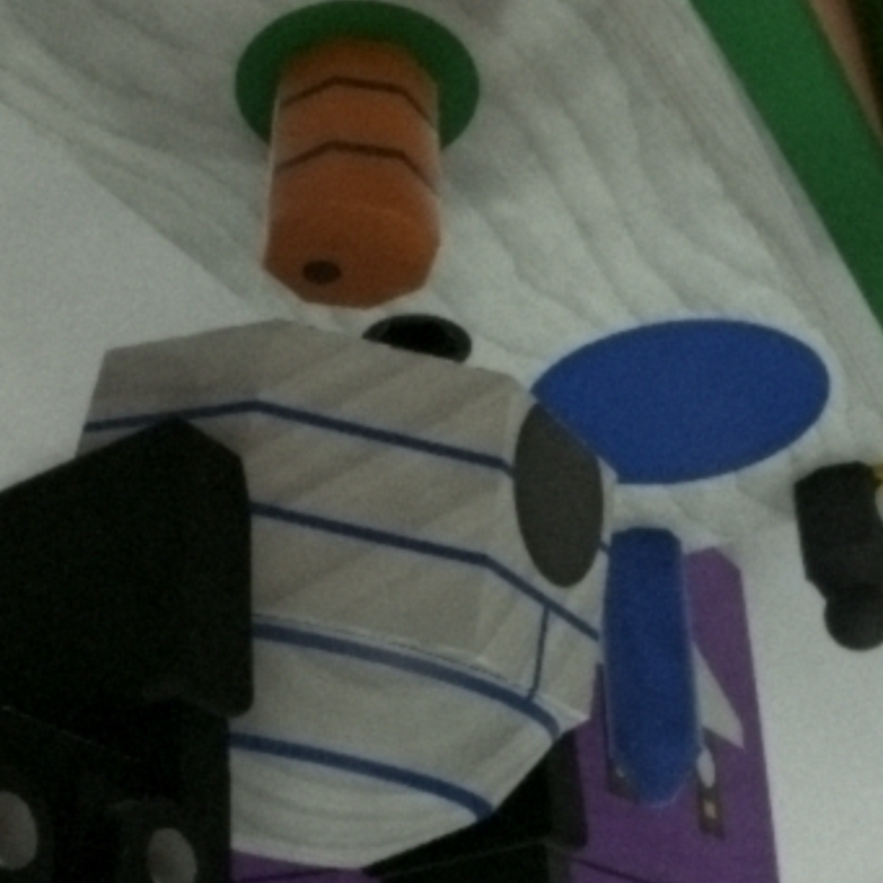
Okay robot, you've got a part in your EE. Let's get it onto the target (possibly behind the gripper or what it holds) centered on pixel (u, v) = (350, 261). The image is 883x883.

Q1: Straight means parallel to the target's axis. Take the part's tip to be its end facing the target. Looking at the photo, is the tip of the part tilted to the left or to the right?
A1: To the right.
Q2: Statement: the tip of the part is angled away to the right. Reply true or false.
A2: true
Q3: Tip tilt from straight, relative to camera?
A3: 7° toward the camera.
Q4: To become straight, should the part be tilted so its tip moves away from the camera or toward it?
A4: It should be tilted so its tip moves away from the camera.
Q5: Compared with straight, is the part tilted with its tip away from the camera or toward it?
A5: It's tilted with its tip toward the camera.
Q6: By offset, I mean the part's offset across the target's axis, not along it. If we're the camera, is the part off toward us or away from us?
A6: toward us
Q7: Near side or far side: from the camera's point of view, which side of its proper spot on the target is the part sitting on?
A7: Near side
